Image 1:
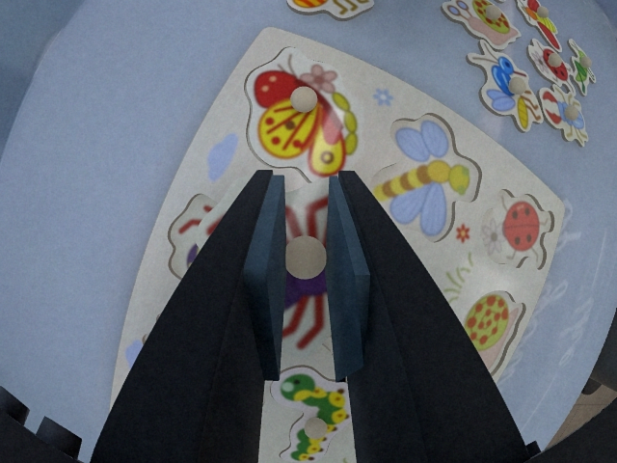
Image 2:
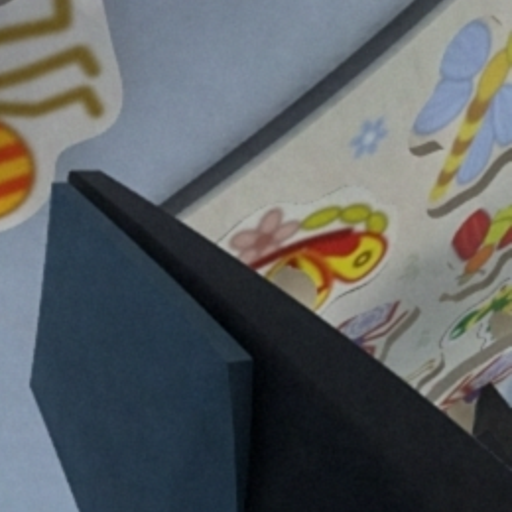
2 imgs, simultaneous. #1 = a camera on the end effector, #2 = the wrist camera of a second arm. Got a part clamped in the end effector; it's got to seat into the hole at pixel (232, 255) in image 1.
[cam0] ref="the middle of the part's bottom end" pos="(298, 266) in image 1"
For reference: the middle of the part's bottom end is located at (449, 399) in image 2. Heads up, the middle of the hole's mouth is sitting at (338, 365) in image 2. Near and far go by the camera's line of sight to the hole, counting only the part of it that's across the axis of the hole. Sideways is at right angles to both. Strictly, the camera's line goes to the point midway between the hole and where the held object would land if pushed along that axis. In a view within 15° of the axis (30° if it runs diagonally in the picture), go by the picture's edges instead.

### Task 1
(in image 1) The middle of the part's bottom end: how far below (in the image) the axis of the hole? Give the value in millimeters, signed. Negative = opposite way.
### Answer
-0.5

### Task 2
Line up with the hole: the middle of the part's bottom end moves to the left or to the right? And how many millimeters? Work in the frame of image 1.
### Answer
Left, 30.1 mm

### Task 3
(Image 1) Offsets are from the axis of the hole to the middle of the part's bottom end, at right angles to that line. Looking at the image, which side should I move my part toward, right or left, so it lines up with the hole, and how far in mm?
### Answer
Left, 30.1 mm
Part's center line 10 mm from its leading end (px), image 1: (297, 271)
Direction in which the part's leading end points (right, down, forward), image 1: [-0.02, -0.03, 1.00]
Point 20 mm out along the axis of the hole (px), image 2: (361, 414)
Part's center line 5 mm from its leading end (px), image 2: (456, 413)
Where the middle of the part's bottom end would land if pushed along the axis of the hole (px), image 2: (398, 307)
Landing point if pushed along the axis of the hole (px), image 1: (298, 254)
